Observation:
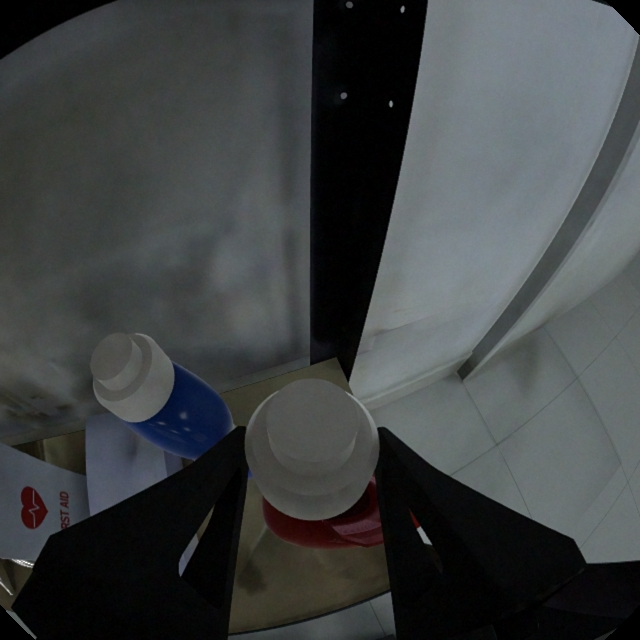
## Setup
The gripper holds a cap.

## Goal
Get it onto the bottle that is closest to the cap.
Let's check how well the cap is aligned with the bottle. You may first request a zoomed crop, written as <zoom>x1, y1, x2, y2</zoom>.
<zoom>110, 300, 450, 640</zoom>
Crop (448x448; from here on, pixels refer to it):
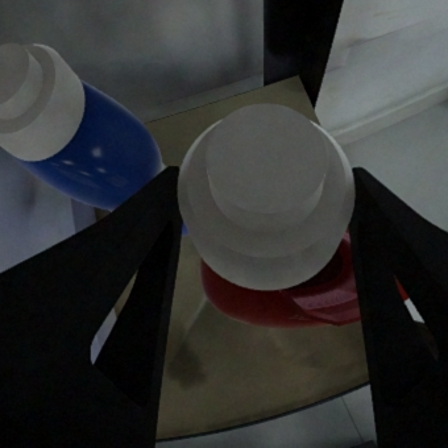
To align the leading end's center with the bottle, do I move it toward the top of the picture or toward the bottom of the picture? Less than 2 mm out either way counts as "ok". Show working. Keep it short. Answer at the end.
Leading end at [266, 210], bottle at [341, 262]
Gap along the axis ≈ 10.2 mm
Pushed straight on, it lands at [265, 215]
Its miss has a component of 48.9 px toward the top of the picture
Scale that way ≈ 3.14 px/mm
Offset = 48.9 / 3.14 = 15.6 mm
So: down
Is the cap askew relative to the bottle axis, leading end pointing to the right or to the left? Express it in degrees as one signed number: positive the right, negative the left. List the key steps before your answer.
Leading end at [266, 210]
30 mm back along its center line: [265, 161]
If it were straight, that would be at [266, 189]
The difference has a component of 1.1 px to the left
At about 4.66 px/mm, that's 1.1 / 4.66 = 0.2 mm
Its rear end leans asin(0.2 / 30) = 0° that way
So: 0
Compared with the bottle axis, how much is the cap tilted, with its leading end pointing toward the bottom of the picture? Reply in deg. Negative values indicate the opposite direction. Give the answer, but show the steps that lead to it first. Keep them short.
Leading end at [266, 210]
30 mm back along its center line: [265, 161]
If it were straight, that would be at [266, 189]
The difference has a component of 29.0 px toward the top of the picture
At about 4.42 px/mm, that's 29.0 / 4.42 = 6.6 mm
Its rear end leans asin(6.6 / 30) = 13° that way, so its leading end points toward the bottom of the picture
So: 13
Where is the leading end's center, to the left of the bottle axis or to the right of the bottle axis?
left
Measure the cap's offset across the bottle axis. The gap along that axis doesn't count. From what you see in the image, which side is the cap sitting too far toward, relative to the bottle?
The left
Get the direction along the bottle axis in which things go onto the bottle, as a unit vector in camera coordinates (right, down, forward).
[-0.03, 0.58, 0.81]
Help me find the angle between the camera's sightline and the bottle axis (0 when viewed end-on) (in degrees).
11°
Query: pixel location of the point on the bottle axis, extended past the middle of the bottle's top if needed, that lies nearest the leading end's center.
[348, 261]
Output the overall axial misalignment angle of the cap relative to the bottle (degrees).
13°
